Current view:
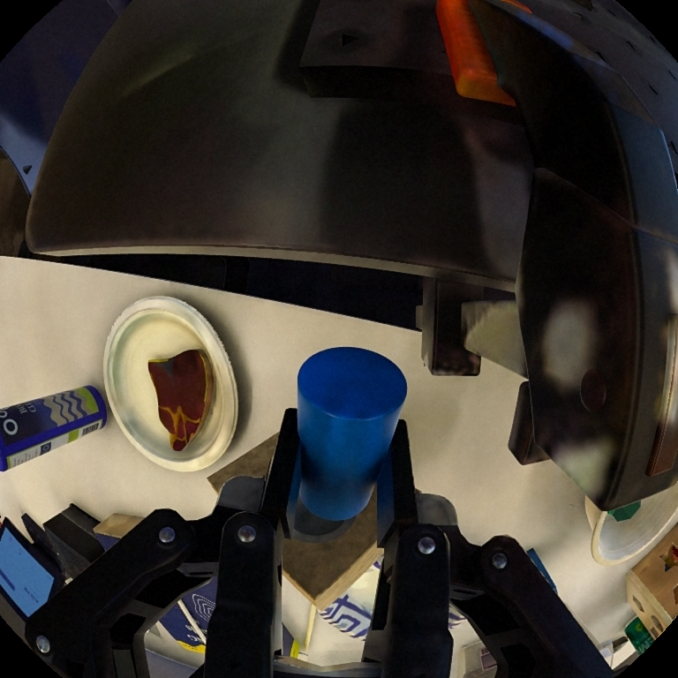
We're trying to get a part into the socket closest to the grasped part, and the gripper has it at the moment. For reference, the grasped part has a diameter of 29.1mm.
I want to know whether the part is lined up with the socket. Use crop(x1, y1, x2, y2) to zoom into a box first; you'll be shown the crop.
crop(190, 350, 470, 630)
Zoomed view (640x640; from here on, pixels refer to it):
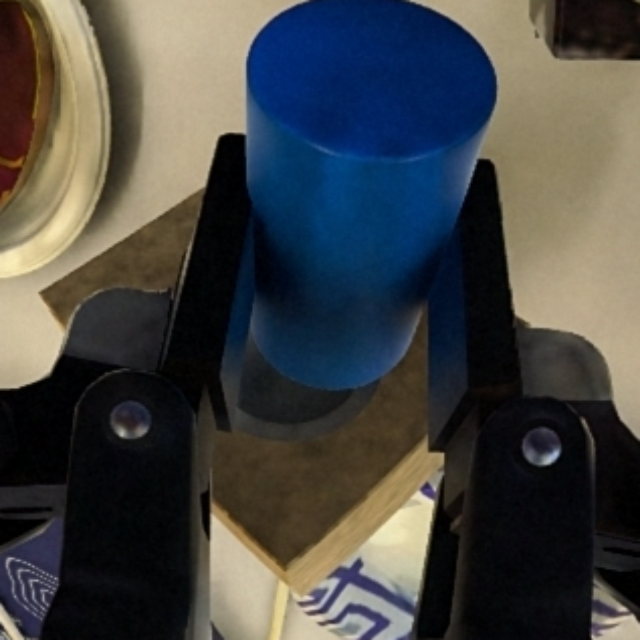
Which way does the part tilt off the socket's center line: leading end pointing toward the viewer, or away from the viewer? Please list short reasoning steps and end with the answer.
Leading end at (331, 317)
50 mm back along its center line: (362, 124)
If it were straight, that would be at (320, 114)
The difference has a component of 11.8 px toward the viewer
At about 5.56 px/mm, that's 11.8 / 5.56 = 2.1 mm
Its rear end leans asin(2.1 / 50) = 2° that way, so its leading end points away from the viewer
Answer: away
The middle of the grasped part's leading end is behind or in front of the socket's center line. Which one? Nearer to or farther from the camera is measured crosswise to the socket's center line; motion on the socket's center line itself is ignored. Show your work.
Leading end at (331, 317), socket at (288, 357)
Gap along the axis ≈ 24.5 mm
Pushed straight in, it lands at (335, 375)
Its miss has a component of 22.6 px toward the viewer
Scale that way ≈ 4.16 px/mm
Offset = 22.6 / 4.16 = 5.4 mm
Answer: in front
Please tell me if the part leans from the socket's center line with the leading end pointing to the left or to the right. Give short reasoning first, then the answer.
Leading end at (331, 317)
50 mm back along its center line: (362, 124)
If it were straight, that would be at (320, 114)
The difference has a component of 39.8 px to the right
At about 8.08 px/mm, that's 39.8 / 8.08 = 4.9 mm
Its rear end leans asin(4.9 / 50) = 6° that way, so its leading end points to the left
Answer: left
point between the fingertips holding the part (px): (351, 184)
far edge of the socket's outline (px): (282, 296)
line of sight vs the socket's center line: 27°
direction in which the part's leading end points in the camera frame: [-0.08, 0.83, 0.54]
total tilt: 6°
